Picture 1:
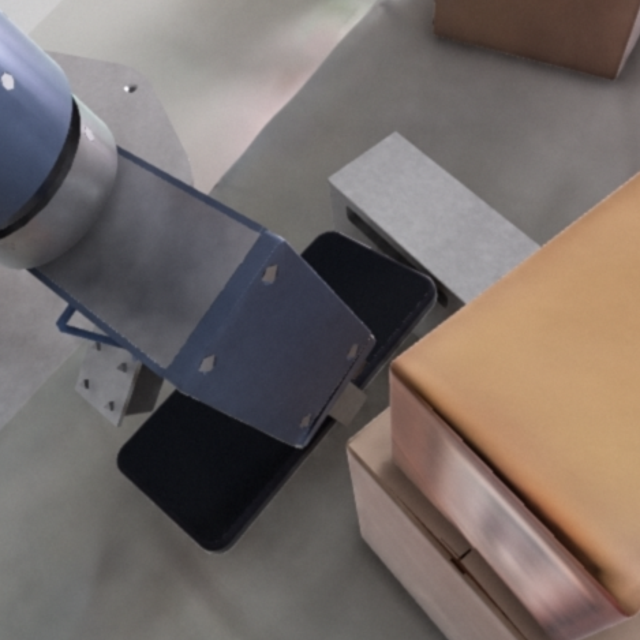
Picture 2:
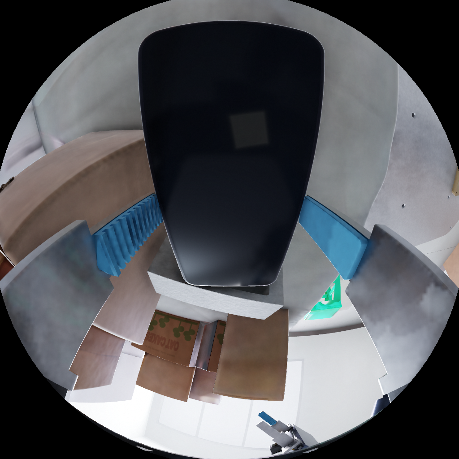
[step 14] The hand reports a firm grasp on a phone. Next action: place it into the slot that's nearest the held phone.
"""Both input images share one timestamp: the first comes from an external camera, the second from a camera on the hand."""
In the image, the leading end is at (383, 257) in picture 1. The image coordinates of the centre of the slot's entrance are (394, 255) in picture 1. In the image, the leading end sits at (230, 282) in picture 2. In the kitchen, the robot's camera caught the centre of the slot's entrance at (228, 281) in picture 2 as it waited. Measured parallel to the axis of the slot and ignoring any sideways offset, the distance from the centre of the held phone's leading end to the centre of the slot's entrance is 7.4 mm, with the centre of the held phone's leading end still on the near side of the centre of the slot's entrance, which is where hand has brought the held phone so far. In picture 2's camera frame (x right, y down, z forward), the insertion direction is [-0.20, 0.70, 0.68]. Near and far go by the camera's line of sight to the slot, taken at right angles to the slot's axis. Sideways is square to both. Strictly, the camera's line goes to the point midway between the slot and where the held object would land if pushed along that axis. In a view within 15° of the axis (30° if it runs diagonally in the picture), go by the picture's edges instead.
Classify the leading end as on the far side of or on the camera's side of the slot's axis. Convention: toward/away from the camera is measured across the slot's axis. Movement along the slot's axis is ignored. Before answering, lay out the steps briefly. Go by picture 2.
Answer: Picture 2: leading end at (230, 282), slot at (228, 281)
Picture 1: leading end at (383, 257), slot at (394, 255)
Let g be the gap along the axis, d the offset away from picture 2's camera, and s the offset to the right in picture 2
s ≈ 1.4 mm
In picture 2 it looks -0.4 mm out along the axis: 0.49 g + 0.87 d - 0.01 s = -0.4
In picture 1 it looks 5.3 mm out along the axis: 0.93 g + 0.36 d + 0.1 s = 5.3
Solving: g = 7.3 mm, d = -4.6 mm
=> Camera's side
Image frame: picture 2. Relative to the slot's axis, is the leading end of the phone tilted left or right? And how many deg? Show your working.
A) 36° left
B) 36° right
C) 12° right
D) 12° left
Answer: Leading end at (230, 282)
50 mm back along its center line: (230, 241)
If it were straight, that would be at (245, 246)
The difference has a component of 16.1 px left
At about 1.59 px/mm, that's 16.1 / 1.59 = 10.1 mm
Its rear end leans asin(10.1 / 50) = 12° that way, so its leading end points right
=> C
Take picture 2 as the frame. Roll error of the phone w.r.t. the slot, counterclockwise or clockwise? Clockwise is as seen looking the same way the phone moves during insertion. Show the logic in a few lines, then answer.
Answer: Across its leading end, its midline runs from (191, 281) to (268, 281)
Matched to the slot, that would run from (192, 276) to (268, 286)
So it's rolled about 9° counterclockwise
=> Counterclockwise
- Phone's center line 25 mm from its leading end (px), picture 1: (353, 290)
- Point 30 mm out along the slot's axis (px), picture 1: (351, 287)
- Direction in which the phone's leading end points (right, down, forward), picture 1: [0.64, -0.71, 0.28]
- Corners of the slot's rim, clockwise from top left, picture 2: (188, 264), (269, 284), (269, 296), (184, 275)
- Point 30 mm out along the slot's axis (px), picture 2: (236, 263)
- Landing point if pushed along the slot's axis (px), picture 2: (228, 286)
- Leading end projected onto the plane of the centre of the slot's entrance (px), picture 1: (393, 249)
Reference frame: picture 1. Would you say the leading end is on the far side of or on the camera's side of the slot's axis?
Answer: Camera's side
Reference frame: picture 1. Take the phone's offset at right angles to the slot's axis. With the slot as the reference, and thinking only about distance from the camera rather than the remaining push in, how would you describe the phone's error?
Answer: Closer to the camera than the target
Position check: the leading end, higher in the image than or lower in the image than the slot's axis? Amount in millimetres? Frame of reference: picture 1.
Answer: 2.7 mm higher
